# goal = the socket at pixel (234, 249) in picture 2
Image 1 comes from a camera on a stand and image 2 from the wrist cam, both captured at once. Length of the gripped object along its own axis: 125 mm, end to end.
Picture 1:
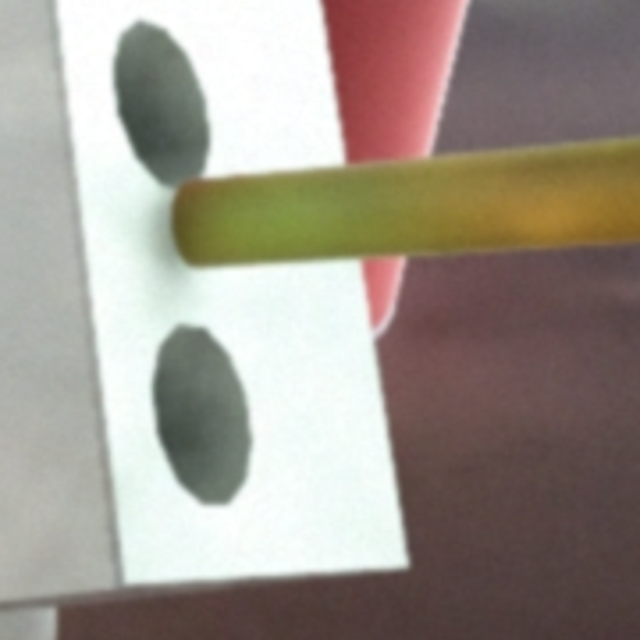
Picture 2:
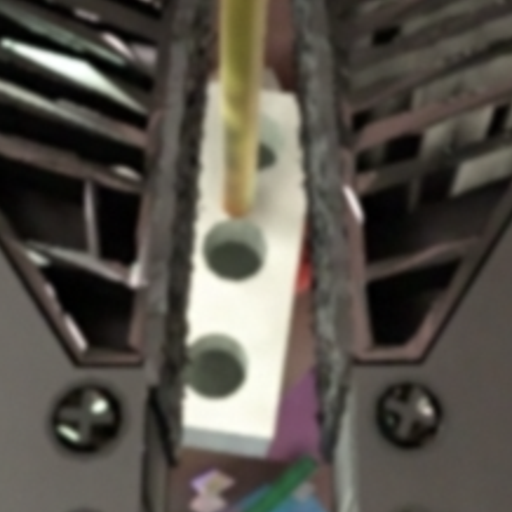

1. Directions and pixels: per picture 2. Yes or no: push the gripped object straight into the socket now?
No. Tilt the gripped object's tail end 7° to the near side, pivoting on its leading end. Move the gripped object 8.2 mm to the near side. Then guide it straight in.
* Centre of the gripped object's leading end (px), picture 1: [193, 224]
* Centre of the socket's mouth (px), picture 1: [162, 105]
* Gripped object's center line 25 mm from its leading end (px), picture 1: [570, 194]
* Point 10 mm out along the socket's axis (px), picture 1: [295, 68]
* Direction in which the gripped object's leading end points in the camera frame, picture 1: [-0.79, 0.12, 0.60]
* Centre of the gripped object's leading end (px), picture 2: [237, 203]
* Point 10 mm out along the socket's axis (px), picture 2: [236, 235]
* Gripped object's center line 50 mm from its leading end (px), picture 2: [243, 64]
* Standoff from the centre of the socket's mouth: 0.6 mm
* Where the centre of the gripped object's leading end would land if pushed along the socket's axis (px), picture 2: [237, 204]
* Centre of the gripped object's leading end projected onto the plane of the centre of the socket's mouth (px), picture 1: [185, 226]
